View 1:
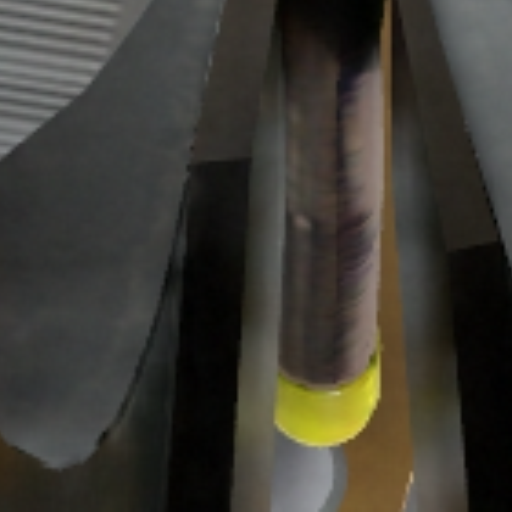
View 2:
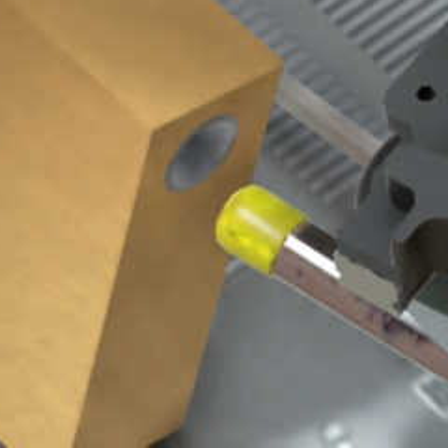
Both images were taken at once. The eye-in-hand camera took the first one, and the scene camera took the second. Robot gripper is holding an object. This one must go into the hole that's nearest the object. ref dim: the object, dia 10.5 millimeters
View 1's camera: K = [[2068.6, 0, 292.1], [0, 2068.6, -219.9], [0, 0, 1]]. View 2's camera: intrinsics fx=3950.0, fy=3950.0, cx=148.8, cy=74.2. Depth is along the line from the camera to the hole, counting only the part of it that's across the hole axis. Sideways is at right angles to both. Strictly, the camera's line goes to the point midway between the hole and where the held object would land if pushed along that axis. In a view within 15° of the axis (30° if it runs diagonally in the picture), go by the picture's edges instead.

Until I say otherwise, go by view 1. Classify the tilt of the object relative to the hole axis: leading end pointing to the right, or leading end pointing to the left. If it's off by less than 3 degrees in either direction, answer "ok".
right
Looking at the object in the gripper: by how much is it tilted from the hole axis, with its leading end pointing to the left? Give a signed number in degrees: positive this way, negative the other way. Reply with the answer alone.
-12
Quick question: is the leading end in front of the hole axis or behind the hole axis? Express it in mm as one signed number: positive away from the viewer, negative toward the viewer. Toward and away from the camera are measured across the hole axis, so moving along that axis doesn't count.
3.1
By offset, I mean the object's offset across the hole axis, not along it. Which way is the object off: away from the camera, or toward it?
away
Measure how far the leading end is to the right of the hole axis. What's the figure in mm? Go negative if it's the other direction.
1.5
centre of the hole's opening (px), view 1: [272, 465]
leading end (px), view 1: [320, 401]
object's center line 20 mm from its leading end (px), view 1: [322, 284]
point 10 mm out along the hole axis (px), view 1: [294, 417]
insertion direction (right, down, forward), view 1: [-0.20, 0.67, 0.72]
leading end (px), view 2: [231, 210]
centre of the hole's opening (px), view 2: [202, 153]
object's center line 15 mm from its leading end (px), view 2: [315, 263]
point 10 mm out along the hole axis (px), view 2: [248, 195]
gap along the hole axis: 9.1 mm
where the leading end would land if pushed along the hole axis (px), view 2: [189, 172]
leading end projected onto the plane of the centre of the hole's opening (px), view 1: [300, 445]
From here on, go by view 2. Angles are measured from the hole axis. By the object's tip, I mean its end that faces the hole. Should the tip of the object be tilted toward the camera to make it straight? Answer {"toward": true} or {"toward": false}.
{"toward": false}
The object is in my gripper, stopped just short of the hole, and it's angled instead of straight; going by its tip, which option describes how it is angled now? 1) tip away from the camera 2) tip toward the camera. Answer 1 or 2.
2
